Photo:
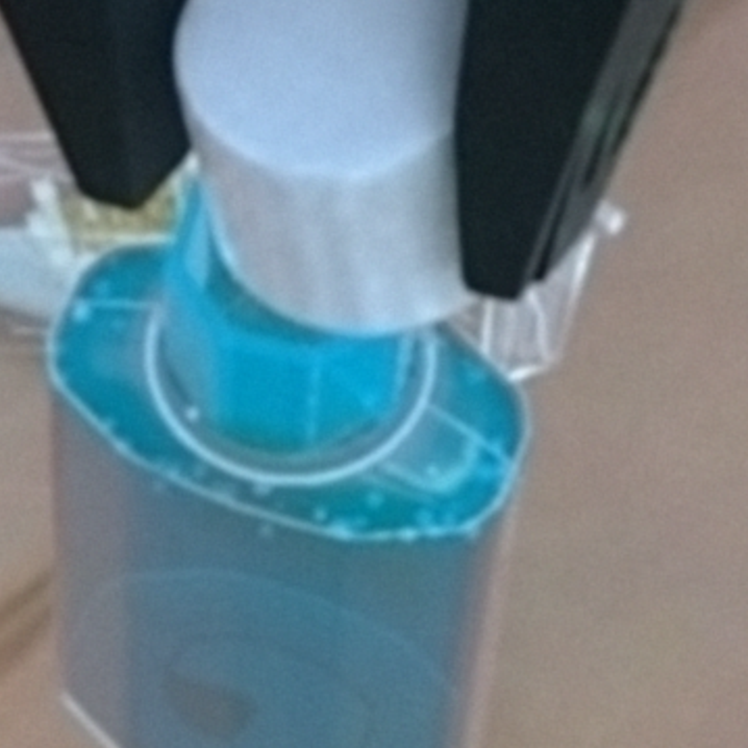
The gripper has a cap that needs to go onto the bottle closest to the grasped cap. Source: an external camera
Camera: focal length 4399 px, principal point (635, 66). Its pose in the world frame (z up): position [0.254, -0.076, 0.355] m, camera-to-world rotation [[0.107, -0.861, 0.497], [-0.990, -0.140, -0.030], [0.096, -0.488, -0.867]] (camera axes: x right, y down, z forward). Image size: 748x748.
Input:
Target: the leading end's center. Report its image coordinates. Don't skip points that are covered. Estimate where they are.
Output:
(382, 191)

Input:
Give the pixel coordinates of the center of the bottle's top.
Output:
(296, 248)

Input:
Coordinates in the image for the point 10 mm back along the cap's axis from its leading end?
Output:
(360, 106)

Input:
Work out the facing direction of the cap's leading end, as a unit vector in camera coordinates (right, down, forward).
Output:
[0.09, 0.58, 0.81]

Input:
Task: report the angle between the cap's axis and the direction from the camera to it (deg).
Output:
35

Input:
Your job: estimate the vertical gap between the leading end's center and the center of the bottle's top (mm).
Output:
5.5

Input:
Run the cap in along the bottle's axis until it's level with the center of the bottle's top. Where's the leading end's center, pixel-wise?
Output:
(378, 228)

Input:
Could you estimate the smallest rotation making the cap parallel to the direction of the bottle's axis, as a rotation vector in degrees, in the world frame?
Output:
[11, -5, 0]

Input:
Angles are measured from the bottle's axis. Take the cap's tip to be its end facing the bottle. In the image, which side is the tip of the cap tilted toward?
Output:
Right

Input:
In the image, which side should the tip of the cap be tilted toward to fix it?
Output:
Left

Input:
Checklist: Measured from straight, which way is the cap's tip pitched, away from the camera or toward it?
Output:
The tip is pitched 6° toward the camera.

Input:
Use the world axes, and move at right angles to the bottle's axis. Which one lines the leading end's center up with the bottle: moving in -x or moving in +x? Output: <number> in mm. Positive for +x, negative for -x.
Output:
-2.4

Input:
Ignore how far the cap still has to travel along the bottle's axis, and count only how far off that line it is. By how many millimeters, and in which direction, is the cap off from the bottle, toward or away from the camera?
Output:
2.0 mm away from the camera

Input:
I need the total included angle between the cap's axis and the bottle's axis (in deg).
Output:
13
